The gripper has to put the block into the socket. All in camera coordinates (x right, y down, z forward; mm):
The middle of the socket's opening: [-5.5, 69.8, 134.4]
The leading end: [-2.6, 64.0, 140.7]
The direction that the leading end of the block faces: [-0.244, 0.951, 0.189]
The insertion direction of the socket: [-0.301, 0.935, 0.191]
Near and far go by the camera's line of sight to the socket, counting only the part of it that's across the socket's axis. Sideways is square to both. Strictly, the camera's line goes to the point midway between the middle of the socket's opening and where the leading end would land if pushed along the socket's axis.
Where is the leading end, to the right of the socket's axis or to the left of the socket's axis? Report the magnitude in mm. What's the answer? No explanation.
0 mm
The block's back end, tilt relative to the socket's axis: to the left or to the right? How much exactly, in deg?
3.4 deg left
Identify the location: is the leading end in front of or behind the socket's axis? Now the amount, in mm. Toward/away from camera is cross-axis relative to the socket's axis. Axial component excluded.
7 mm behind
